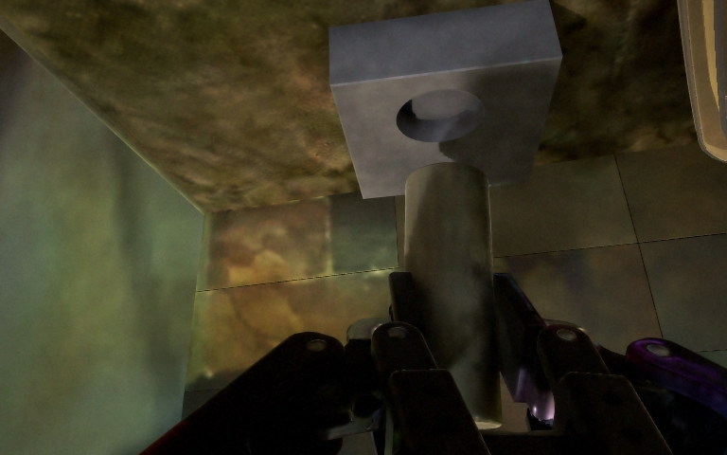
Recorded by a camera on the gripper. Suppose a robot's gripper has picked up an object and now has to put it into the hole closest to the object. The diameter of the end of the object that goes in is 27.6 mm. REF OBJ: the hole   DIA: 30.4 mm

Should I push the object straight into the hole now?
Not yet. Swing the object's back end 5° right, pivoting on its leading end. Shift the object 0.0059 m closer to the camera. Then push it straight in.
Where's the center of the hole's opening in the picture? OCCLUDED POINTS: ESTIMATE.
x=440, y=117
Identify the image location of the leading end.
x=446, y=182
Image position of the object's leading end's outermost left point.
x=405, y=184
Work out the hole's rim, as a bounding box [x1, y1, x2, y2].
[396, 89, 484, 142]
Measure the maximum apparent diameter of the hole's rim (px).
89
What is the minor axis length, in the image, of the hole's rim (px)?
52
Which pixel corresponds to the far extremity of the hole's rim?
x=442, y=141
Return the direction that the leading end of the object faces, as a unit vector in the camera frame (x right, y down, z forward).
[0.05, -0.90, 0.42]
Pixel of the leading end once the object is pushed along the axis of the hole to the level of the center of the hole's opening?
x=440, y=127
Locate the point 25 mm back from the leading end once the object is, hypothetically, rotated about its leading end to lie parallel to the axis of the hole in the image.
x=454, y=250
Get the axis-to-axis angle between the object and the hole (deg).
5
